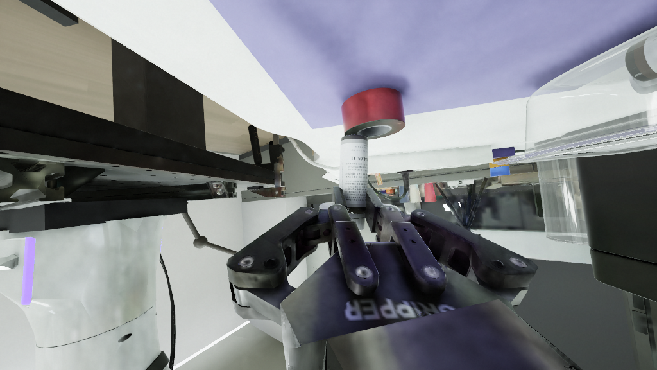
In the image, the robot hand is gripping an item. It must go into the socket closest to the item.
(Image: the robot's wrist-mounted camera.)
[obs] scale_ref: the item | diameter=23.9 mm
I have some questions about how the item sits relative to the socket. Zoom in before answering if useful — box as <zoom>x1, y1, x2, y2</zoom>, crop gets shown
<zoom>270, 100, 420, 250</zoom>
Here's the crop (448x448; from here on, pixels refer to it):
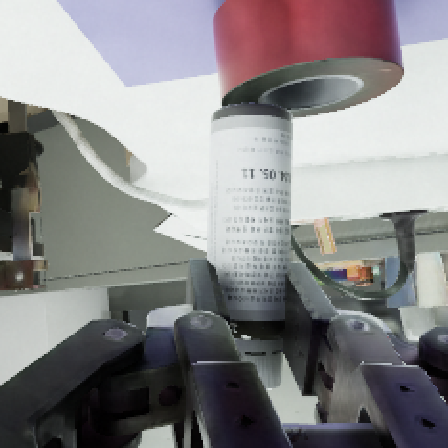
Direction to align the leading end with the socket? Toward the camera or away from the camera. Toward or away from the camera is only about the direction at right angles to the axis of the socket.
away
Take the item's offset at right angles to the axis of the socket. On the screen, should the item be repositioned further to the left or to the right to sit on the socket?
It should be repositioned further to the right.
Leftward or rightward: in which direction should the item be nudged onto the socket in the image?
Rightward
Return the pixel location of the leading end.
(251,112)
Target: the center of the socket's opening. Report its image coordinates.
(310,94)
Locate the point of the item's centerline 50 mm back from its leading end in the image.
(246,285)
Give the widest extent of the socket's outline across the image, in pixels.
95 px
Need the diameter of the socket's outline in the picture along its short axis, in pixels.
27 px
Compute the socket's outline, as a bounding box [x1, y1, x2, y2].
[263, 77, 358, 108]
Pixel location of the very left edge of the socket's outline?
(263,101)
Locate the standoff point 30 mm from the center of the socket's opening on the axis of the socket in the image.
(320,196)
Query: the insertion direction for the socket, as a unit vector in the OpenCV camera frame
[-0.09, -0.99, 0.05]
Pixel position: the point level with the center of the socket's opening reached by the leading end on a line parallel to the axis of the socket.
(250,99)
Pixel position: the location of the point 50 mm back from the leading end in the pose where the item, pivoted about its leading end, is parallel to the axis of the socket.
(268,284)
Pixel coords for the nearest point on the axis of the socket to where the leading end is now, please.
(311,107)
